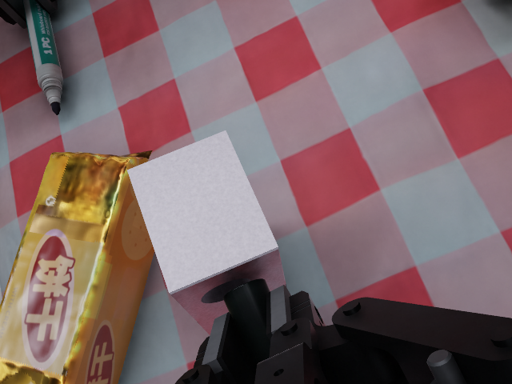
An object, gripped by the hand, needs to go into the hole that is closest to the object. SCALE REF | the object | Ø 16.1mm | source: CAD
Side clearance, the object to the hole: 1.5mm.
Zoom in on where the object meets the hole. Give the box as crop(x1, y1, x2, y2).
crop(150, 234, 300, 384)
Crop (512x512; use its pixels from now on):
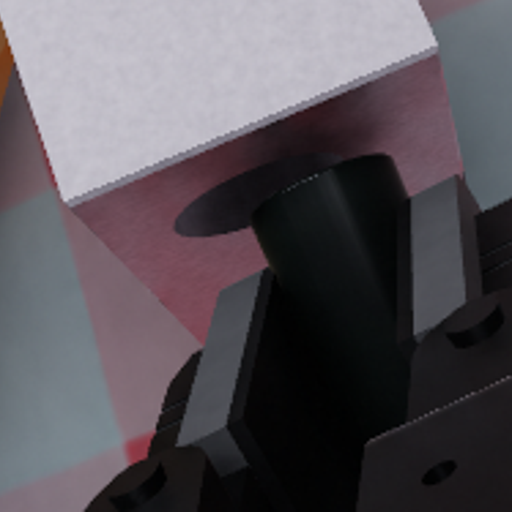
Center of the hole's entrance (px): [260, 195]
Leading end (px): [320, 187]
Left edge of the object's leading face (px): [247, 218]
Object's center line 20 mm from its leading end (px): [399, 369]
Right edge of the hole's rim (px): [344, 161]
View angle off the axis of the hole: 73.0°
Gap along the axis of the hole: 3 mm
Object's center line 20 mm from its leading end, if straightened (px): [394, 368]
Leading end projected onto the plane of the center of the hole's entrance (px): [311, 164]
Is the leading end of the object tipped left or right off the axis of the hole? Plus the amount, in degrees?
Left, 1.3°
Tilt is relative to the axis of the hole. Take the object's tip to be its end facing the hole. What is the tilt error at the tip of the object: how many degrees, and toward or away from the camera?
4.5° toward the camera
